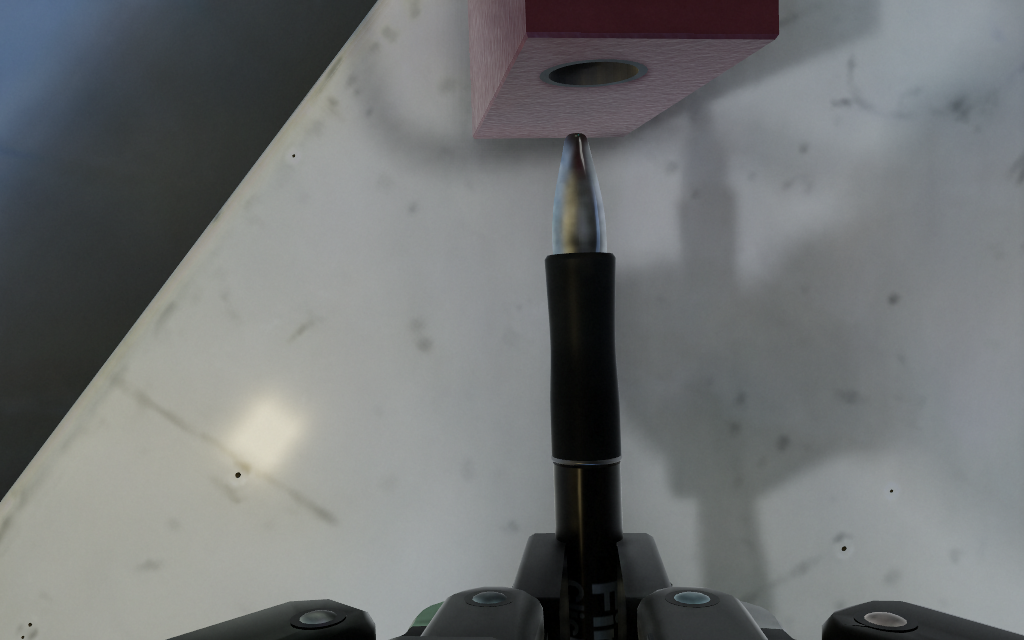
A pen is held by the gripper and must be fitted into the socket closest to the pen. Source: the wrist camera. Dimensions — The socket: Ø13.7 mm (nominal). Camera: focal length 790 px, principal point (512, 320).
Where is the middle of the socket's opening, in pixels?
(593, 74)
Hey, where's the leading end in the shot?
(575, 134)
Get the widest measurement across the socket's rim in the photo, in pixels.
90
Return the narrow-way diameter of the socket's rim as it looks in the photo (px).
22
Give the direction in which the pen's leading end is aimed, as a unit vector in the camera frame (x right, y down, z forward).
[-0.04, -1.00, -0.01]
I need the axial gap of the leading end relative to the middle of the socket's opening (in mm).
8.3
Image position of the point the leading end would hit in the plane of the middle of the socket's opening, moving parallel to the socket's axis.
(574, 81)
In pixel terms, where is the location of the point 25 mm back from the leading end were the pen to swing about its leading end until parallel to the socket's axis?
(580, 292)
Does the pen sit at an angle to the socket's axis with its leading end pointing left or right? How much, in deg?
1 degree left
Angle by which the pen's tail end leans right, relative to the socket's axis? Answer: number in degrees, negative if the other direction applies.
1
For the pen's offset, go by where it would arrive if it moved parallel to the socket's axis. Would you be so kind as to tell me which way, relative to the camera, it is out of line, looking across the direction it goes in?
Away from the camera
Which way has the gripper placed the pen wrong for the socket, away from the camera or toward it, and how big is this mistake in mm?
Away from the camera, 4.0 mm.
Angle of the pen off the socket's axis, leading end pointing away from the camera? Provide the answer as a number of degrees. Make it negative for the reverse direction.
3
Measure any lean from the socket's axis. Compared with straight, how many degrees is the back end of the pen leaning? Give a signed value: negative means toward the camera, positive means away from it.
-3°
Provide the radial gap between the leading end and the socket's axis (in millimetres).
5.0
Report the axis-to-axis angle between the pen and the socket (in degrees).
3
